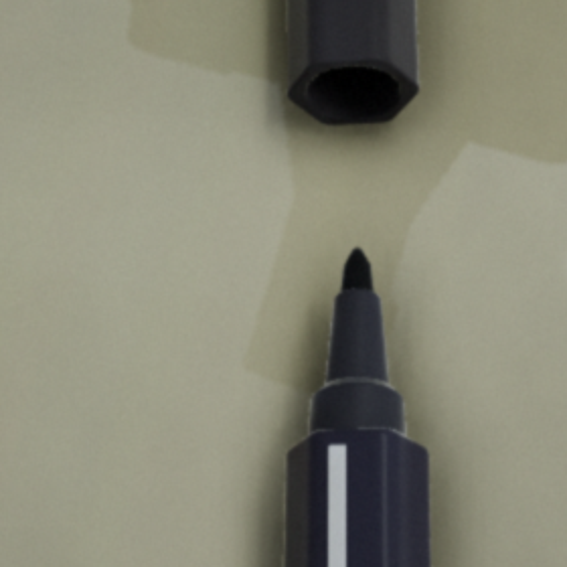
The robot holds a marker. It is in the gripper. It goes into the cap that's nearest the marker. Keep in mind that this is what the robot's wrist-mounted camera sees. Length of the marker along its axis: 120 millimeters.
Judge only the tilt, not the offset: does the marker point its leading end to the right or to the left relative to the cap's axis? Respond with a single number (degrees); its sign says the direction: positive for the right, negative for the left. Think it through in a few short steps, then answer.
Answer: Leading end at x=357, y=247
20 mm back along its center line: x=357, y=479
If it were straight, that would be at x=362, y=480
The difference has a component of 4.6 px to the left
At about 13.06 px/mm, that's 4.6 / 13.06 = 0.4 mm
Its back end leans asin(0.4 / 20) = 1° that way, so its leading end points to the right
Final answer: 1
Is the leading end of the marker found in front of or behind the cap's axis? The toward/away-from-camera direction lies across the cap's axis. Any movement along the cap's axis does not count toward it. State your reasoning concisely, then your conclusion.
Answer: Leading end at x=357, y=247, cap at x=353, y=94
Gap along the axis ≈ 16.3 mm
Pushed straight in, it lands at x=353, y=78
Its miss has a component of 15.4 px toward the viewer
Scale that way ≈ 6.54 px/mm
Offset = 15.4 / 6.54 = 2.4 mm
Final answer: in front
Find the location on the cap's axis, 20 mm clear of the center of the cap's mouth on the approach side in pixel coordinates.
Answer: x=357, y=301
